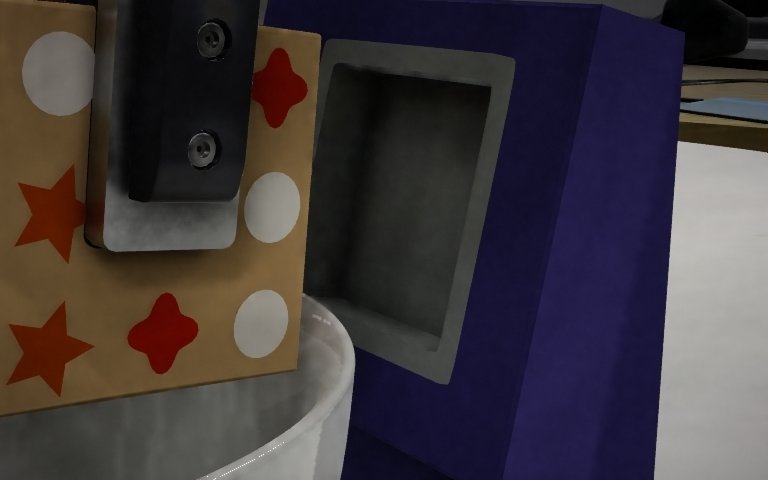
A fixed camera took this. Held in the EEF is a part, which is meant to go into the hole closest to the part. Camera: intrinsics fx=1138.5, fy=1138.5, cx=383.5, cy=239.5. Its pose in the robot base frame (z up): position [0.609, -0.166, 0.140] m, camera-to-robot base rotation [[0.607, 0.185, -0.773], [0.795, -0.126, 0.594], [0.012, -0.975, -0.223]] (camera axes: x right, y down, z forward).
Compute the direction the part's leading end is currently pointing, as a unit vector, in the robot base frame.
[-0.14, 0.98, -0.11]
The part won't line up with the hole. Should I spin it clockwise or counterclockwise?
Spin it 3° clockwise.
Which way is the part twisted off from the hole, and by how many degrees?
Counterclockwise, 3°
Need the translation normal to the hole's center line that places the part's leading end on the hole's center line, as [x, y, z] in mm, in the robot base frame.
[-28.0, 0.2, 0.7]
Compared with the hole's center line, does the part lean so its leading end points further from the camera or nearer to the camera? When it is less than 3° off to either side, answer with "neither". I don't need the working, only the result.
Further
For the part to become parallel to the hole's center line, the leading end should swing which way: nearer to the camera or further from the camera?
Nearer
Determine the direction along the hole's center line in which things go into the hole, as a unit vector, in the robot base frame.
[0.00, 0.98, -0.22]
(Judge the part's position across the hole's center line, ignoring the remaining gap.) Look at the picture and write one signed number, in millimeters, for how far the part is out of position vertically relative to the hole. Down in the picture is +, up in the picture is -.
+2.6 mm
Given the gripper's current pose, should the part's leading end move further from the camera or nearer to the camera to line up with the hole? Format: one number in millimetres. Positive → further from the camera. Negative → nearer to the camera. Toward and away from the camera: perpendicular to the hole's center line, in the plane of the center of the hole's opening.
27.9
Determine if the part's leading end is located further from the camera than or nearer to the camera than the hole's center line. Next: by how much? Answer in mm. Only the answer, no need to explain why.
27.9 mm nearer
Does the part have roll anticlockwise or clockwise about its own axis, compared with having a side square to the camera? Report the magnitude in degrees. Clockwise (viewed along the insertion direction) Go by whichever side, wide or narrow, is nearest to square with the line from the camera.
7° clockwise
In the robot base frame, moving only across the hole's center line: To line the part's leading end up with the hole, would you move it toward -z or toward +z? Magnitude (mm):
0.7 mm +z
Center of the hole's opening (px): (381, 197)
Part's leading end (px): (213, 185)
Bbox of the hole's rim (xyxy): [289, 61, 494, 355]
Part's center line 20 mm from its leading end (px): (114, 187)
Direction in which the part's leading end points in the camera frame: [0.70, -0.05, 0.72]
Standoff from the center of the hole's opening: 59.7 mm
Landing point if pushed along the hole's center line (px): (462, 221)
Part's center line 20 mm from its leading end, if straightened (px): (107, 170)
